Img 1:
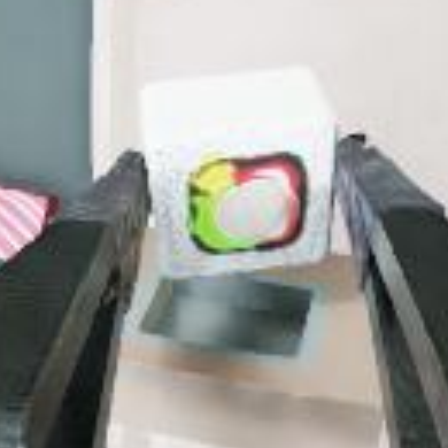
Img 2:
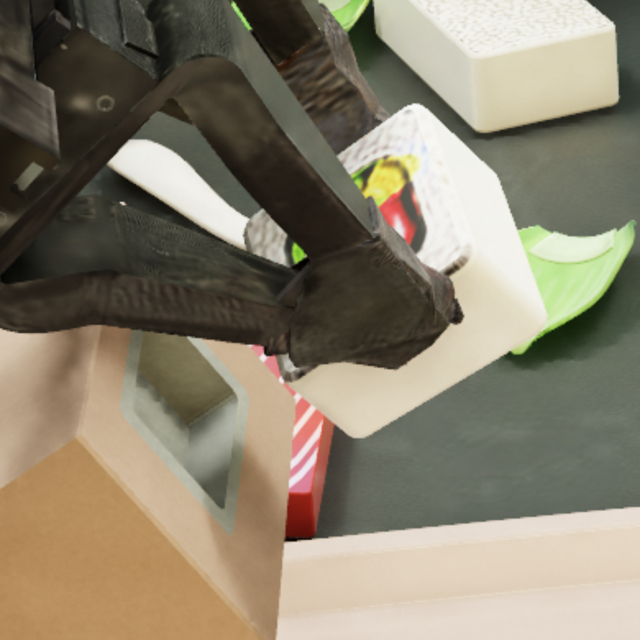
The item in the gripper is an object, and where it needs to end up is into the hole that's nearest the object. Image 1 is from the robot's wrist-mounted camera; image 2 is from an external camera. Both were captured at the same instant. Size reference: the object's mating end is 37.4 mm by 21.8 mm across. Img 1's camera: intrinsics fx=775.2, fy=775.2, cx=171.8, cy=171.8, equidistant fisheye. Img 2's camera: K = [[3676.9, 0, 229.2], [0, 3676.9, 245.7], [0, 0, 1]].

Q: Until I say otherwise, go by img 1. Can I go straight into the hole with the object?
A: No. Turn the object 23° clockwise, as seen from its rear end. Shift the object 0.003 m left and 0.002 m farther from the camera. Then guide it straight in.
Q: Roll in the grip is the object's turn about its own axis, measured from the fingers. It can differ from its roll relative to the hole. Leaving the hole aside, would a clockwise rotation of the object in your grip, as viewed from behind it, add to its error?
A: No
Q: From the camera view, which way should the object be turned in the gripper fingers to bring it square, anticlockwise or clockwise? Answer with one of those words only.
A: clockwise
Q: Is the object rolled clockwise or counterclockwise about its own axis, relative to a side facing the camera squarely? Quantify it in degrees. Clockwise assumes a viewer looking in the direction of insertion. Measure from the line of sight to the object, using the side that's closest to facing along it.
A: counterclockwise, 8°
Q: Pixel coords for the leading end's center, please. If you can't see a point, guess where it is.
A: x=239, y=244
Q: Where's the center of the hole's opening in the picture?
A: x=227, y=310
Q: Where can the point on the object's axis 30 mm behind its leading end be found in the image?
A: x=237, y=132
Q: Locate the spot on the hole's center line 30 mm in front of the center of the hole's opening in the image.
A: x=223, y=217
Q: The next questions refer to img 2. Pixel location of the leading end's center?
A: x=294, y=335
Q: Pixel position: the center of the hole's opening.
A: x=186, y=402
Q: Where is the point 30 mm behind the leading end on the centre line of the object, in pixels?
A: x=445, y=237
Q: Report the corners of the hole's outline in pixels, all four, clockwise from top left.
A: x=149, y=294, x=238, y=395, x=225, y=514, x=130, y=408
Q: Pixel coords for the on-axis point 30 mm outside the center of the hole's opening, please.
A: x=331, y=304
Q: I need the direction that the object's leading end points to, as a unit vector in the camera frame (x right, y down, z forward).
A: [-0.79, 0.52, 0.31]
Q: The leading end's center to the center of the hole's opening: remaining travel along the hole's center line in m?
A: 0.023 m
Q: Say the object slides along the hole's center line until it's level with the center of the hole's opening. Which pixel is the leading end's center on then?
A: x=182, y=410
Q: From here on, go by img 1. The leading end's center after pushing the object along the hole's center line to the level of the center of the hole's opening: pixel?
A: x=241, y=314
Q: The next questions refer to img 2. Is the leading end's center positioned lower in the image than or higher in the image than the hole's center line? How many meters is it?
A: lower, 0.001 m
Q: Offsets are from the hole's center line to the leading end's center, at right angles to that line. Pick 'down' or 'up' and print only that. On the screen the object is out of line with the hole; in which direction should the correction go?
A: up
